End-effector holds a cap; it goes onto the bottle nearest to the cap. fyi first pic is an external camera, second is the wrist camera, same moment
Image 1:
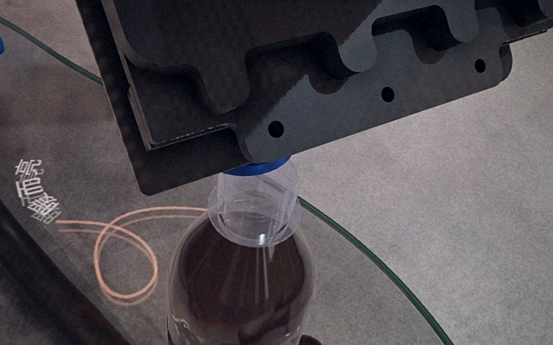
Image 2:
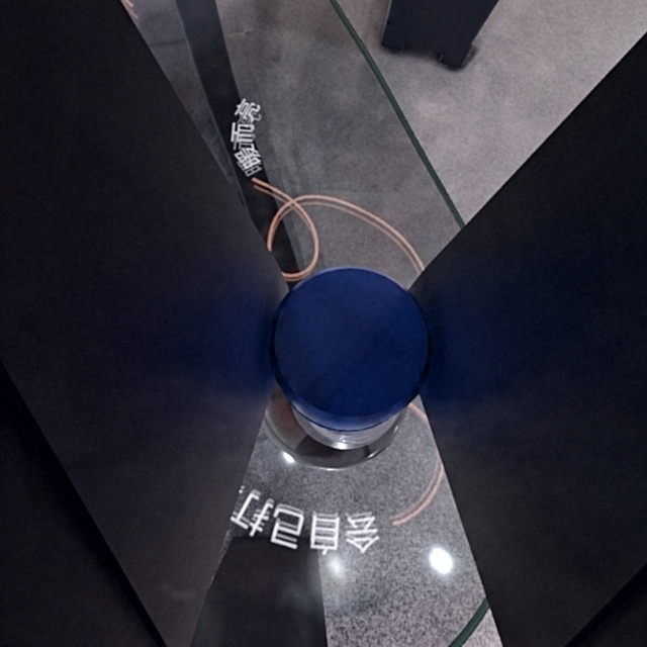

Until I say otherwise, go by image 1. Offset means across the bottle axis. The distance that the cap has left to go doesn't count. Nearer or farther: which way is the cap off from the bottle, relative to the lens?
Farther
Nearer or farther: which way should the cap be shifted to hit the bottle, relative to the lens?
Nearer
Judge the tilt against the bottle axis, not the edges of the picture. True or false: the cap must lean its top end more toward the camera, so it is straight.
True
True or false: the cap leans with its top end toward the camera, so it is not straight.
False
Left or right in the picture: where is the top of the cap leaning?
Left
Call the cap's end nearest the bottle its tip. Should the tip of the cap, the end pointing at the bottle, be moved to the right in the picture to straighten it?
No
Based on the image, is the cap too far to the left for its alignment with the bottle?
Yes
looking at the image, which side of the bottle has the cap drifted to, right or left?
left
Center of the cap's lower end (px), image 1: [245, 143]
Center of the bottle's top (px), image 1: [260, 172]
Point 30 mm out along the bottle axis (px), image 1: [273, 99]
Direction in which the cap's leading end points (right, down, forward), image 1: [-0.01, 0.75, 0.67]
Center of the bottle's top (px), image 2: [354, 389]
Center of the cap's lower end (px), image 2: [345, 360]
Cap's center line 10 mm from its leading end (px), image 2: [348, 350]
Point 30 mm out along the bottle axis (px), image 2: [380, 387]
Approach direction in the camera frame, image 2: [-0.06, 0.18, 0.98]
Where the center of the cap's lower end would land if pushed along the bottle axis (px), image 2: [341, 363]
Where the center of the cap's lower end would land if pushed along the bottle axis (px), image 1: [243, 163]
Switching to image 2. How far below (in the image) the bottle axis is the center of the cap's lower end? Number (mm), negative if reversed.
-6.2
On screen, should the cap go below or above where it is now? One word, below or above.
below
